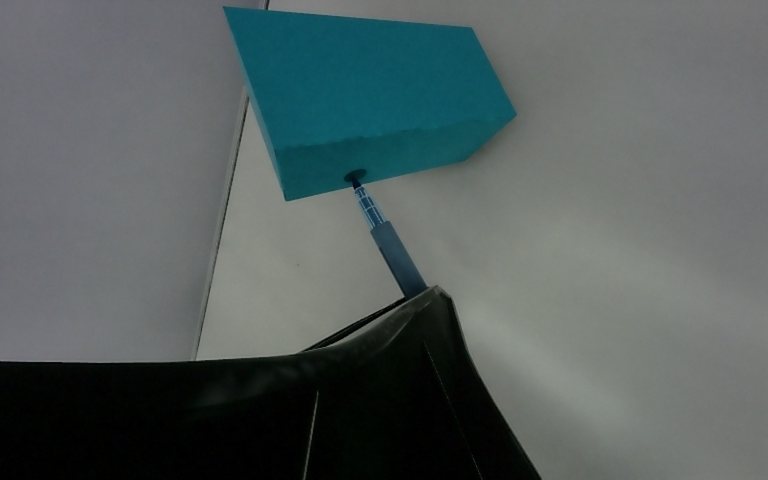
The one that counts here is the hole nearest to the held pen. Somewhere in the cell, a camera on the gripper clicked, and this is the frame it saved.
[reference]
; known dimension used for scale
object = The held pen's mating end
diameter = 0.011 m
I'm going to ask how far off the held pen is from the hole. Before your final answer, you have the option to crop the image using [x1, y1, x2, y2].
[310, 160, 430, 280]
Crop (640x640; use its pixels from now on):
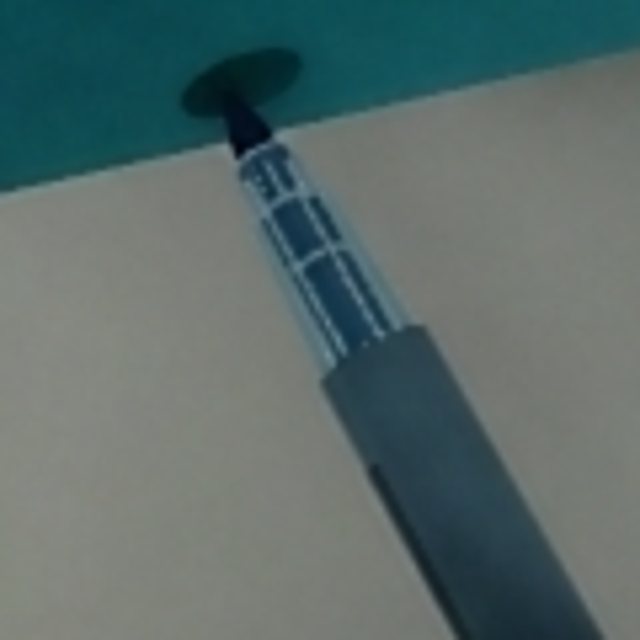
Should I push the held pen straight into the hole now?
No. Swing the held pen's back end 7° left, pivoting on its leading end. Shift the held pen 1.7 mm right and 0.9 mm to the near side. Then guide it straight in.
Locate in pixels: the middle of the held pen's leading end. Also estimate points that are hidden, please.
[228, 99]
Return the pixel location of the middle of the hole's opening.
[242, 85]
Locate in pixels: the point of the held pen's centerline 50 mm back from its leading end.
[502, 586]
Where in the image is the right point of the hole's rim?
[302, 61]
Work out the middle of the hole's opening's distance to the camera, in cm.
11.2 cm
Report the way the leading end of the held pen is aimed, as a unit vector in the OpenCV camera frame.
[-0.49, -0.87, 0.11]
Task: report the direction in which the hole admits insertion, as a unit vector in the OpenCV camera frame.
[-0.37, -0.92, 0.12]
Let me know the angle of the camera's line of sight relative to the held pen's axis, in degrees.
67°
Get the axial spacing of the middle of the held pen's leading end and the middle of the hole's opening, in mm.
0.4 mm
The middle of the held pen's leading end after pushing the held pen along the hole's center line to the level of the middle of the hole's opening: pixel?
[226, 95]
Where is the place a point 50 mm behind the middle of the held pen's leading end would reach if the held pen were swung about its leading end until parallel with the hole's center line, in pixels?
[436, 618]
